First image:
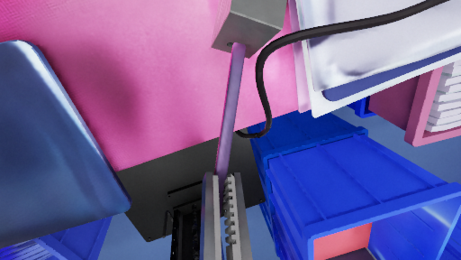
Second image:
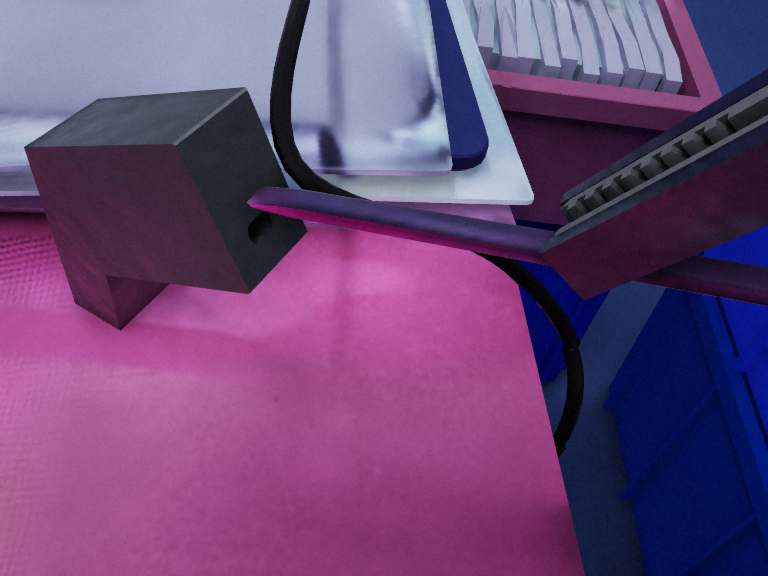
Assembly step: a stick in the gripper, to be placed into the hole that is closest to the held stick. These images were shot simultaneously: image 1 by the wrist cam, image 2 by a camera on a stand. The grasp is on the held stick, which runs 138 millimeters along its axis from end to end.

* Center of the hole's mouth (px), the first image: (234, 45)
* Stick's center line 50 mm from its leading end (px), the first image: (226, 136)
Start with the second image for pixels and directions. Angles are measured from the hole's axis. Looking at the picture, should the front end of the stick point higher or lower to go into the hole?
lower
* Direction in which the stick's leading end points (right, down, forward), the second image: [-0.90, -0.19, 0.39]
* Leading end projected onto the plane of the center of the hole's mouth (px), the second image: (247, 195)
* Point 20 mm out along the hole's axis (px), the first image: (228, 80)
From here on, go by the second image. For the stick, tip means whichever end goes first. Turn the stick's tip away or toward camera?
away
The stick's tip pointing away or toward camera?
toward
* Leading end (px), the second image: (254, 196)
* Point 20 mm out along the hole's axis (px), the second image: (327, 231)
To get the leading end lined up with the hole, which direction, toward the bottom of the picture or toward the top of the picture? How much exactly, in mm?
Down, 7 mm
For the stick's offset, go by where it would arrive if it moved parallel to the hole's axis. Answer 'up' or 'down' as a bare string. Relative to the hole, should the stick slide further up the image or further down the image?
down
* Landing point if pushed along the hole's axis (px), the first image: (240, 39)
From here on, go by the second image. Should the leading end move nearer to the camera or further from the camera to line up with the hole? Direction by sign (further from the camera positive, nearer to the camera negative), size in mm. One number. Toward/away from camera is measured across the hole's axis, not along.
+4
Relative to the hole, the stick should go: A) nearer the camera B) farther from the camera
B
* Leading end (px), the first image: (239, 43)
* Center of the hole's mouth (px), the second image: (260, 227)
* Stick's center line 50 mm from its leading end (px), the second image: (461, 232)
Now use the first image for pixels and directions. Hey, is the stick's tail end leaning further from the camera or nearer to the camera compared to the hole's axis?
Further
